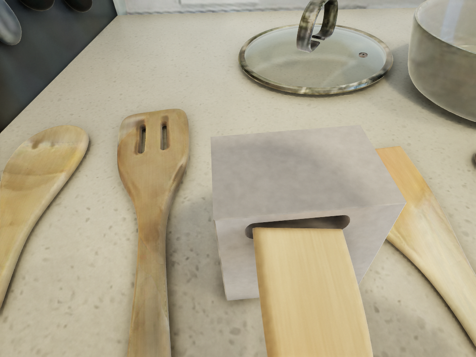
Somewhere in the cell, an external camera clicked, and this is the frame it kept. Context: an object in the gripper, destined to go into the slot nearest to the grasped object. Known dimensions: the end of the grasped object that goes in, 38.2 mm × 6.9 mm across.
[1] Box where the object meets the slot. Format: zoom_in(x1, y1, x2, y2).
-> zoom_in(210, 137, 430, 357)
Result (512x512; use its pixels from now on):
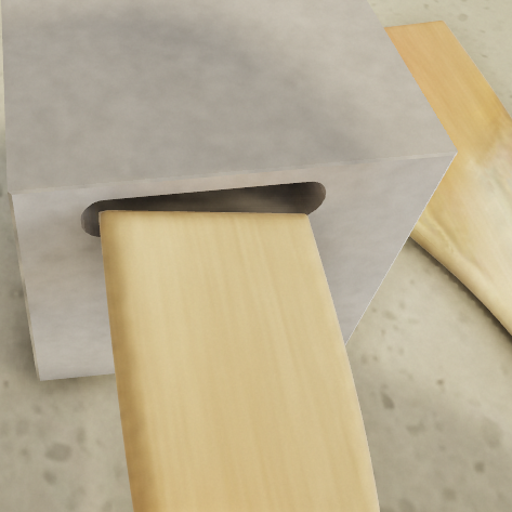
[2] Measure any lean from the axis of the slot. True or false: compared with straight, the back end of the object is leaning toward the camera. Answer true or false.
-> false
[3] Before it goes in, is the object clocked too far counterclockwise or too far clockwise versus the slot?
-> clockwise
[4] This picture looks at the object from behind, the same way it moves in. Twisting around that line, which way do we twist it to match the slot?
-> Counterclockwise.
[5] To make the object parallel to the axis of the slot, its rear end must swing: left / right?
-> right
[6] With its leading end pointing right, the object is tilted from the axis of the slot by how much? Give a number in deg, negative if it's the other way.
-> 2.2
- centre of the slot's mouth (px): (203, 210)
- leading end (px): (205, 213)
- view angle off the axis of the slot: 57.3 degrees
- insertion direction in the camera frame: [-0.08, -0.72, 0.69]
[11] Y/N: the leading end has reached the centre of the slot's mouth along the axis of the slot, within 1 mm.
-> yes
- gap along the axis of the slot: 0.07 cm
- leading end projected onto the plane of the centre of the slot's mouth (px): (204, 210)
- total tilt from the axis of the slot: 8.2 degrees
